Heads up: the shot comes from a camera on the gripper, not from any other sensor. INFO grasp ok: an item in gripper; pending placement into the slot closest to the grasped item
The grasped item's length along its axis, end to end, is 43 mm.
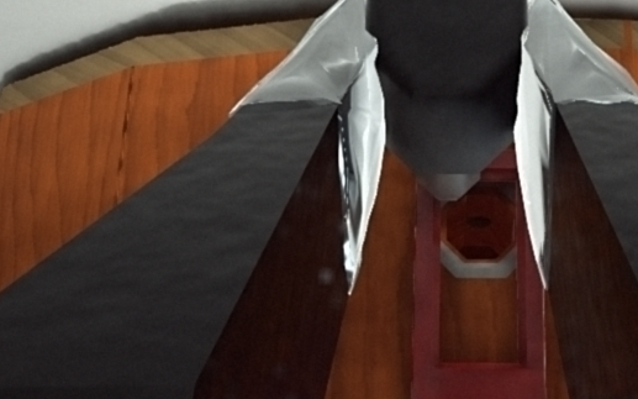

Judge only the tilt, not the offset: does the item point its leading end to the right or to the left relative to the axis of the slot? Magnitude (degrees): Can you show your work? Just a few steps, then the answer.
Leading end at (448, 182)
30 mm back along its center line: (447, 75)
If it were straight, that would be at (449, 72)
The difference has a component of 2.2 px to the left
At about 9.05 px/mm, that's 2.2 / 9.05 = 0.2 mm
Its tail end leans asin(0.2 / 30) = 0° that way
=> 0°
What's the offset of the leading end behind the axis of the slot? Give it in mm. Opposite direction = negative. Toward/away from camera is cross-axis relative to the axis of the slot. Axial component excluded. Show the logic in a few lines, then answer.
Leading end at (448, 182), slot at (479, 265)
Gap along the axis ≈ 1.8 mm
Pushed straight in, it lands at (447, 187)
Its miss has a component of 76.9 px away from the viewer
Scale that way ≈ 7.49 px/mm
Offset = 76.9 / 7.49 = 10.3 mm
=> 10.3
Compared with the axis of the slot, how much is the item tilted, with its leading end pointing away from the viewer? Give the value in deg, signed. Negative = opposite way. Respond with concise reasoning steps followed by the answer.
Leading end at (448, 182)
30 mm back along its center line: (447, 75)
If it were straight, that would be at (449, 72)
The difference has a component of 3.4 px toward the viewer
At about 8.06 px/mm, that's 3.4 / 8.06 = 0.4 mm
Its tail end leans asin(0.4 / 30) = 1° that way, so its leading end points away from the viewer
=> 1
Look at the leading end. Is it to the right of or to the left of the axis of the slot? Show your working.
Leading end at (448, 182), slot at (479, 265)
Gap along the axis ≈ 1.8 mm
Pushed straight in, it lands at (447, 187)
Its miss has a component of 34.6 px to the left
Scale that way ≈ 7.95 px/mm
Offset = 34.6 / 7.95 = 4.4 mm
=> Left
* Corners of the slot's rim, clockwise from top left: (439, 174), (519, 174), (522, 363), (437, 363)
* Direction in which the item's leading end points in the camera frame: [-0.04, 0.52, 0.85]
